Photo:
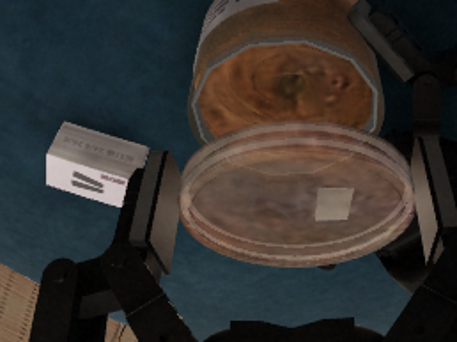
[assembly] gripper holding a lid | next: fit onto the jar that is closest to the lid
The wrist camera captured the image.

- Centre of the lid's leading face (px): (296, 194)
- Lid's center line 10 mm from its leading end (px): (297, 217)
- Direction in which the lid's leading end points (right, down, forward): [0.01, -0.70, 0.71]
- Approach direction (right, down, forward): [0.00, -0.64, 0.77]
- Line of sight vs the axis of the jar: 44°
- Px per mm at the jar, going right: 2.4
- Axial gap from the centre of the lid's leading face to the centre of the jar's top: 36.7 mm
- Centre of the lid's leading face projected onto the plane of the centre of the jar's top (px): (295, 125)
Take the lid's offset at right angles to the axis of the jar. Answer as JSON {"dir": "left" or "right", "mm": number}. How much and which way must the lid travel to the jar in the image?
{"dir": "left", "mm": 3.8}
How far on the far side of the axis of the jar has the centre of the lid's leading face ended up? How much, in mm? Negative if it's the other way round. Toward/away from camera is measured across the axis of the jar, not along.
5.0
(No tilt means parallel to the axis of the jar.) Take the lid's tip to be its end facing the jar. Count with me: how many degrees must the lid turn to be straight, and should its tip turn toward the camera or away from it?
5 degrees, away from the camera.
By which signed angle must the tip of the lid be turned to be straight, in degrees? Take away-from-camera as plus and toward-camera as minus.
+5°
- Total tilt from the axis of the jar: 5°
